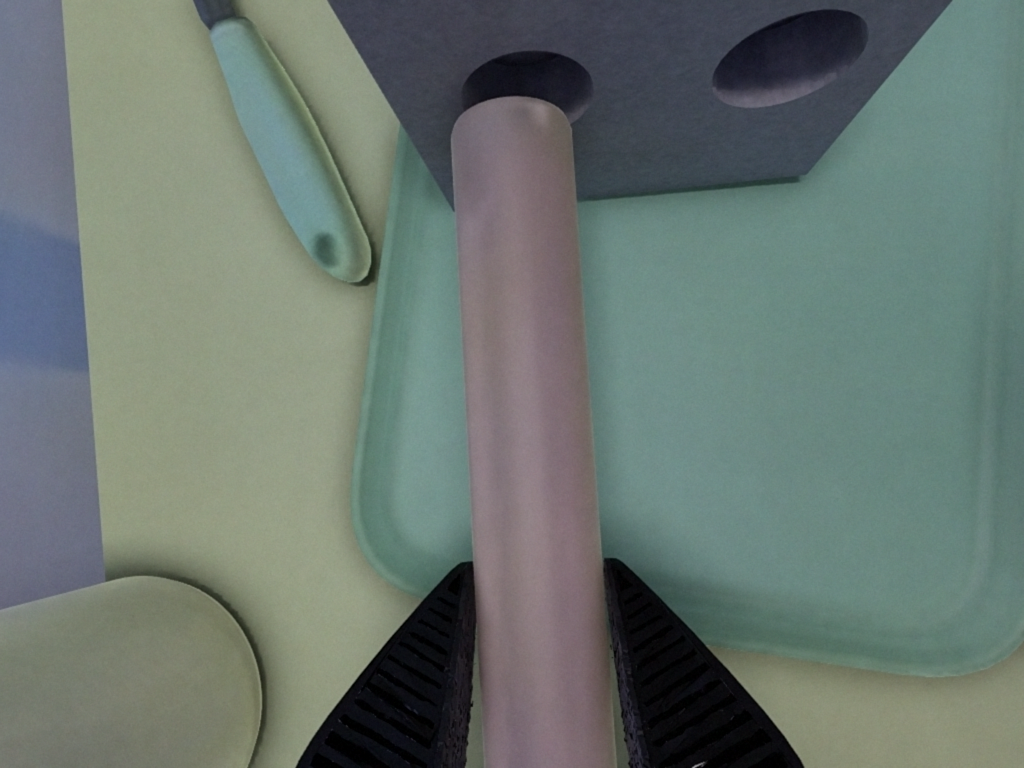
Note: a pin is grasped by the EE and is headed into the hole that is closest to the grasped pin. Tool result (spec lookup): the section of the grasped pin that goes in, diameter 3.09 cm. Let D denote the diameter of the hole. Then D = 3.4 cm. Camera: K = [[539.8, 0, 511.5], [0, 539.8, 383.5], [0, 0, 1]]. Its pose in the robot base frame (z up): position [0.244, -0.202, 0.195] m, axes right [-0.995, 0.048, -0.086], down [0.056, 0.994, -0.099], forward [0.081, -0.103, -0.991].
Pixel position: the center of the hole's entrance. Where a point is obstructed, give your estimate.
(527, 99)
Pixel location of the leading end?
(510, 128)
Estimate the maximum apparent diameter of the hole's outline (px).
133
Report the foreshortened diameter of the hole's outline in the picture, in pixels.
85
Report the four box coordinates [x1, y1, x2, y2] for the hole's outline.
[461, 50, 593, 136]
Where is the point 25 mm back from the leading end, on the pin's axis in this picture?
(516, 225)
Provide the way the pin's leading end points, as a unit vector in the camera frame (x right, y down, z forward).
[-0.06, -1.00, 0.08]
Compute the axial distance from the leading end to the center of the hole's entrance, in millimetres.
7.5
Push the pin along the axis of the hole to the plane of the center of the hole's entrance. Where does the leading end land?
(509, 100)
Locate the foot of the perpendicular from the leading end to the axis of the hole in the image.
(528, 127)
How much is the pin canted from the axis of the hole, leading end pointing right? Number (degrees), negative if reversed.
-1
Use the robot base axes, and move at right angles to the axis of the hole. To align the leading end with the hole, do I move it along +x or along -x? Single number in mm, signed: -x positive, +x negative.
4.5
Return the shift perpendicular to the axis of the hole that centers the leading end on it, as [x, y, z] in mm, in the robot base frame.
[-4.5, 0.0, -0.2]
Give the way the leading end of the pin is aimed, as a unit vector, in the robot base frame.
[0.01, -1.00, 0.03]
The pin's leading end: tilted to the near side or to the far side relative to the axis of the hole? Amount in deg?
1 deg to the near side
